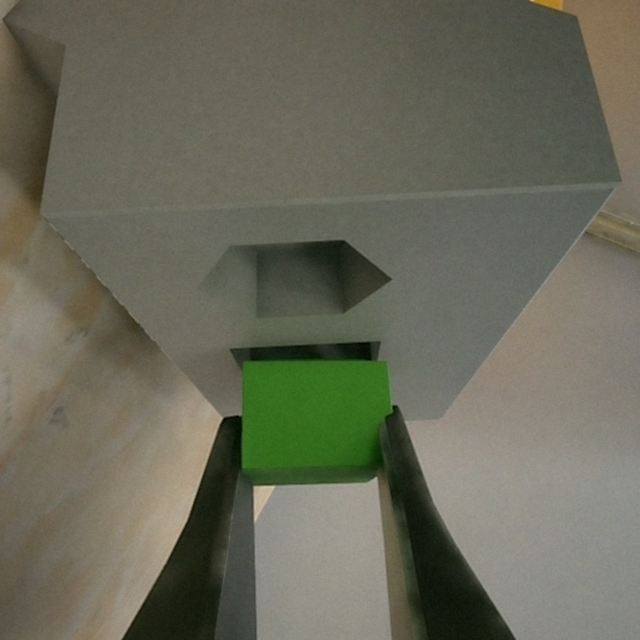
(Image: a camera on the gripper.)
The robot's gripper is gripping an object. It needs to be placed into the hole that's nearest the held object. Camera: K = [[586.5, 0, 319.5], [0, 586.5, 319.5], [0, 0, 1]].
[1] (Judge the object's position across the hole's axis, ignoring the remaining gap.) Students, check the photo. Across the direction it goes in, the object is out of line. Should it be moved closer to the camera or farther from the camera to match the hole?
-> Farther
